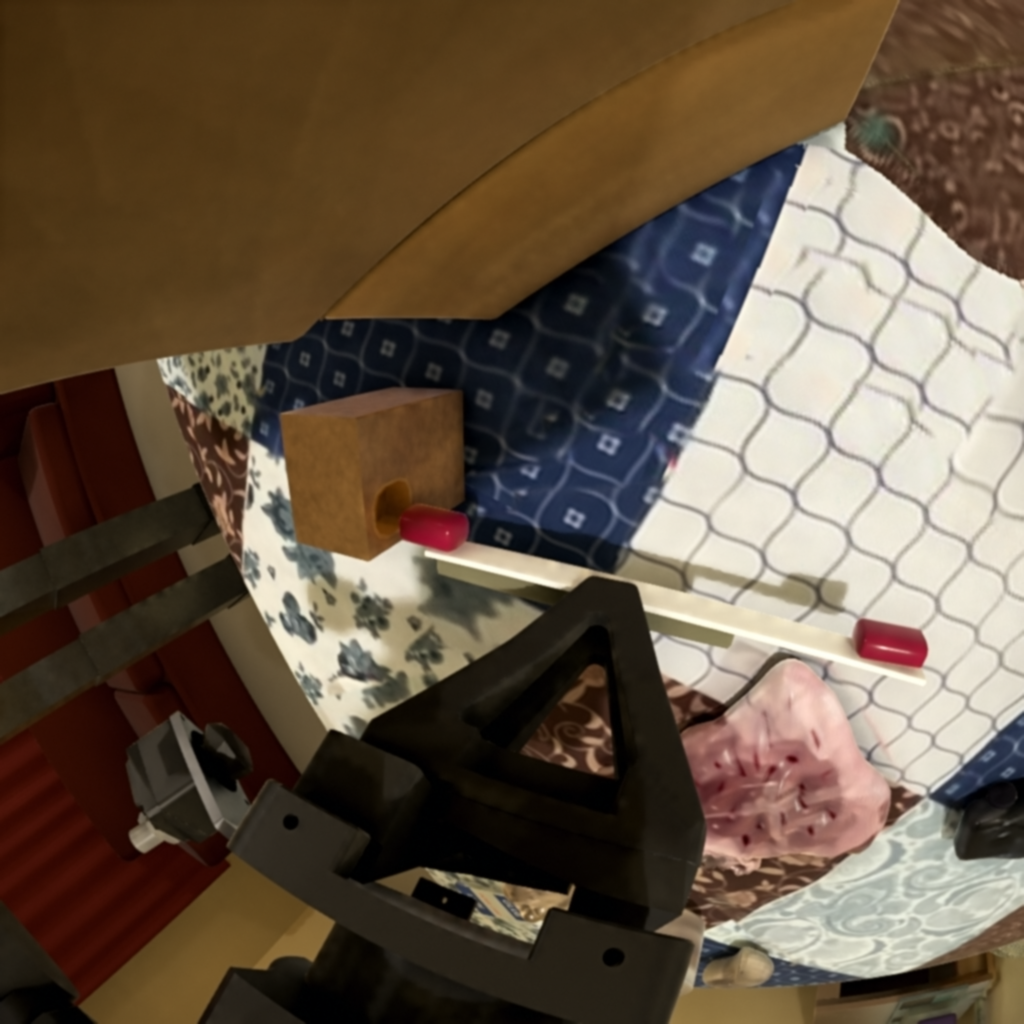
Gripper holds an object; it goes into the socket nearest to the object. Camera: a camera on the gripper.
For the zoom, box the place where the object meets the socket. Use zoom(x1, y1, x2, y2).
zoom(330, 430, 560, 660)
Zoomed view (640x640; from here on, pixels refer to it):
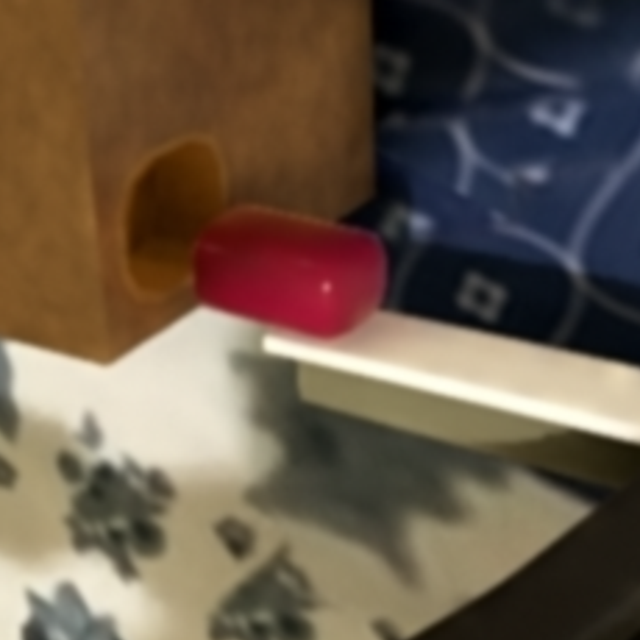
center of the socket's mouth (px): (175, 217)
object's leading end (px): (218, 252)
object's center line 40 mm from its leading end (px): (523, 332)
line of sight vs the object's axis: 58°
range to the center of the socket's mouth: 16.8 cm
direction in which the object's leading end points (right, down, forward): [-0.91, -0.21, 0.36]
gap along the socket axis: 0.0041 m
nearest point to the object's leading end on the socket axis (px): (203, 222)
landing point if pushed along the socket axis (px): (190, 247)
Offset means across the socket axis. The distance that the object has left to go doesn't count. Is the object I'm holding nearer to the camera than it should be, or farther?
It's farther than it should be.
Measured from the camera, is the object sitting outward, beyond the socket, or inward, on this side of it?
Outward
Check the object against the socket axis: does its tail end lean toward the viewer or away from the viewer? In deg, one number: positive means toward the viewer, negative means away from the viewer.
-1
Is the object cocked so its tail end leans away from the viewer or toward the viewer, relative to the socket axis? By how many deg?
away, 1°
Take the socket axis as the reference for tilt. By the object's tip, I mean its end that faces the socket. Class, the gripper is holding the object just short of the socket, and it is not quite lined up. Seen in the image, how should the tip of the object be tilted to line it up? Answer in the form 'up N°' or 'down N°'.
down 3°
